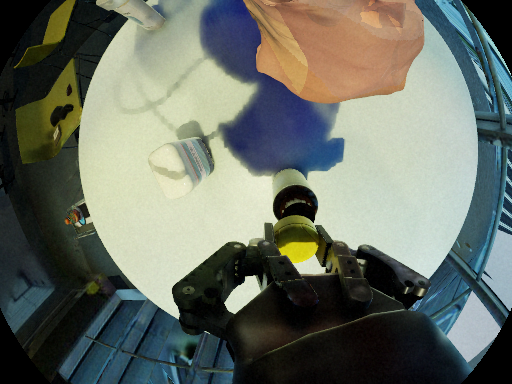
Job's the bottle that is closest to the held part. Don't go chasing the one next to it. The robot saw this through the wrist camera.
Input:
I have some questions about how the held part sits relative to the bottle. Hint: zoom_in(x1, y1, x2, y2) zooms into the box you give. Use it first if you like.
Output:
zoom_in(230, 170, 330, 270)
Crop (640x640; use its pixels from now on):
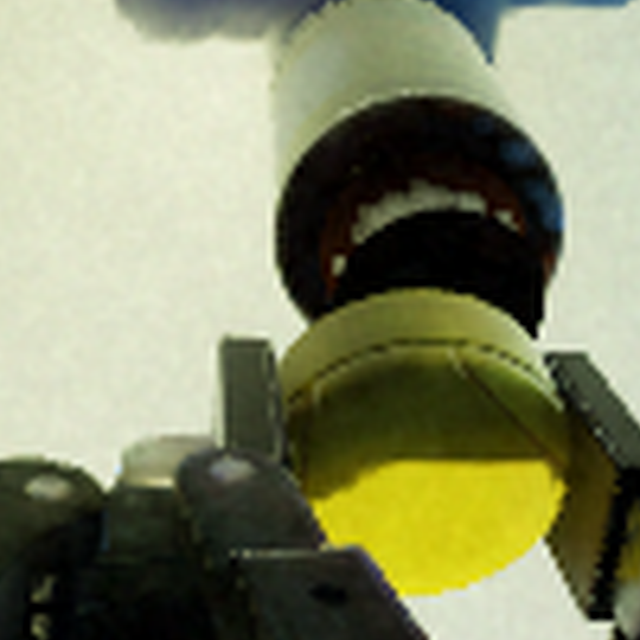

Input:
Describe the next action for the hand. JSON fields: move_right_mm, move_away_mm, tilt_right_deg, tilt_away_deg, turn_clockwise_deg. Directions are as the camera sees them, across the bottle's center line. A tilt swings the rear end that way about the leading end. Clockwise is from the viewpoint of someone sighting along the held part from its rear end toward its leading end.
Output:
{"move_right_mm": 7.9, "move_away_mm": -3.7, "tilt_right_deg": 0, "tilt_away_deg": -7, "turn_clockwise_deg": 0}
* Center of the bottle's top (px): (440, 307)
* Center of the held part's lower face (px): (406, 411)
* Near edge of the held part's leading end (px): (377, 295)
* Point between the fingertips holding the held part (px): (396, 409)
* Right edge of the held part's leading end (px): (548, 377)
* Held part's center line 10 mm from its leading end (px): (415, 460)
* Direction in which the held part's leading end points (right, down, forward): [0.05, -0.44, 0.90]
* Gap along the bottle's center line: 20 mm
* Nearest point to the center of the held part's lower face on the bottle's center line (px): (458, 375)
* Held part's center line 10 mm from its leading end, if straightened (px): (414, 452)
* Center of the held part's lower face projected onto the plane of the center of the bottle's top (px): (393, 341)
